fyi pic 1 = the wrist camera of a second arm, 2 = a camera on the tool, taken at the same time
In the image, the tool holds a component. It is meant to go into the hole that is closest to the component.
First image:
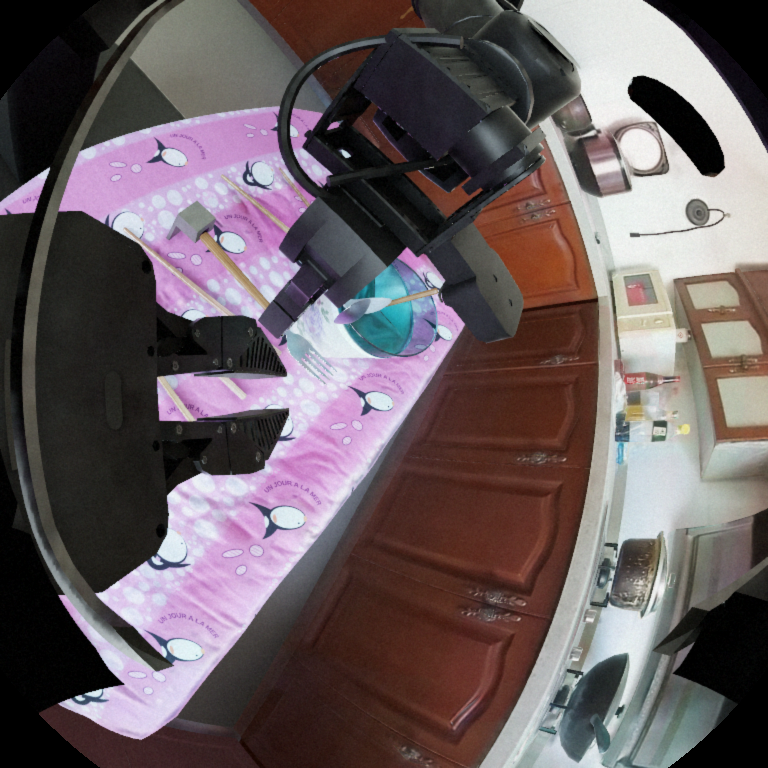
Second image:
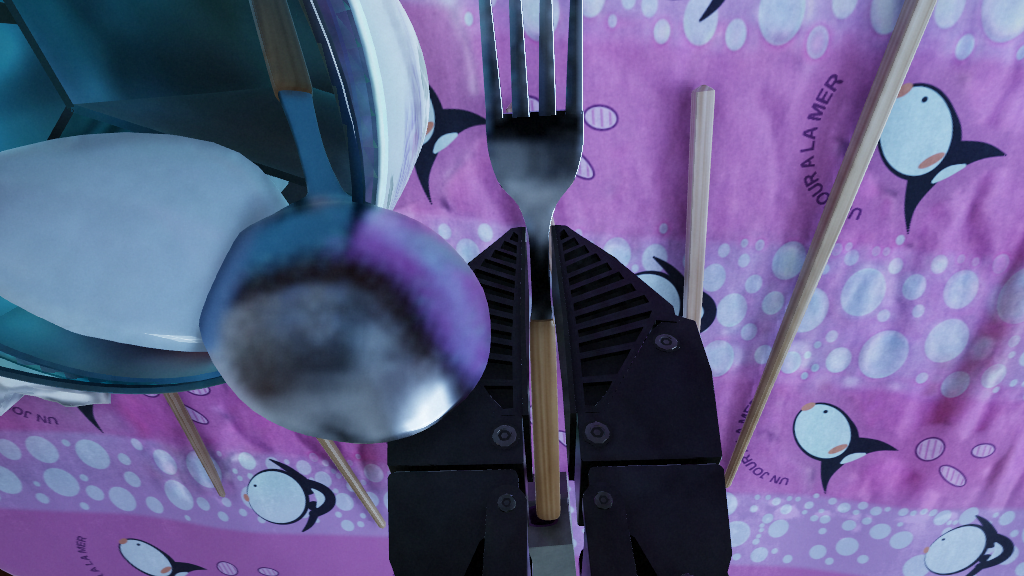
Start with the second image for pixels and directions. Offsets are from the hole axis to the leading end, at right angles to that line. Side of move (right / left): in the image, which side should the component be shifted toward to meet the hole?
Left
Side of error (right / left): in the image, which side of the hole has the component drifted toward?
Right
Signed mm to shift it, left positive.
2.8 mm
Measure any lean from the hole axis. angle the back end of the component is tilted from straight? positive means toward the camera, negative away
-5°
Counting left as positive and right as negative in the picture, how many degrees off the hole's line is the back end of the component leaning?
-4°
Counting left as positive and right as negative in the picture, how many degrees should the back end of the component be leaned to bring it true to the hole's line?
4°
